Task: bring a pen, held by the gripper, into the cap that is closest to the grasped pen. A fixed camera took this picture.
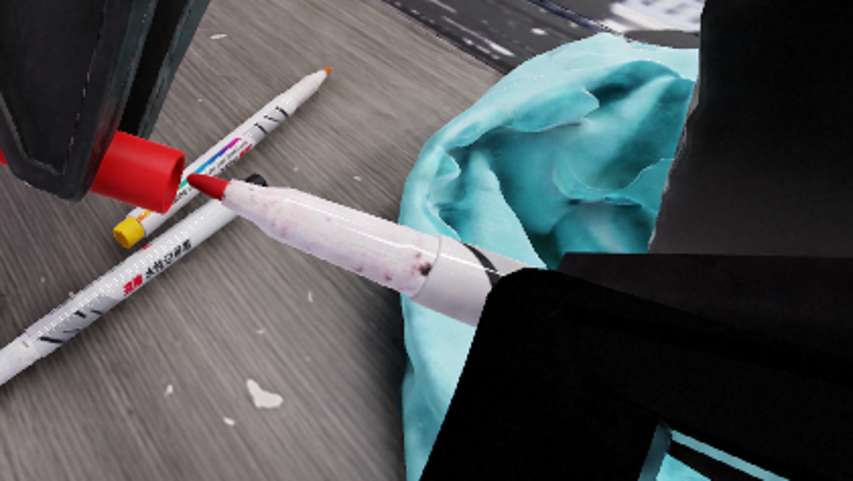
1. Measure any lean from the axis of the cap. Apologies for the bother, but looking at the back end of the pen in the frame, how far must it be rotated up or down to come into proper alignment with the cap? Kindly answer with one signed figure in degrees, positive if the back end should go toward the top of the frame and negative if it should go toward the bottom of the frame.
+4°
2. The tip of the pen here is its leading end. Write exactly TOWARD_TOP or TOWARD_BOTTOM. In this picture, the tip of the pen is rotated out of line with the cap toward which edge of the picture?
TOWARD_TOP
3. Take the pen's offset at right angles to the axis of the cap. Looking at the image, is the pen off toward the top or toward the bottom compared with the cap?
It's off toward the top of the image.
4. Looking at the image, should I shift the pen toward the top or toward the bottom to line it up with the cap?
Shift it toward the bottom of the image.
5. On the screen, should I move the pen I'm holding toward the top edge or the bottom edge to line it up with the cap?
bottom
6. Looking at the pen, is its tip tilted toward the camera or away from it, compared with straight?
away
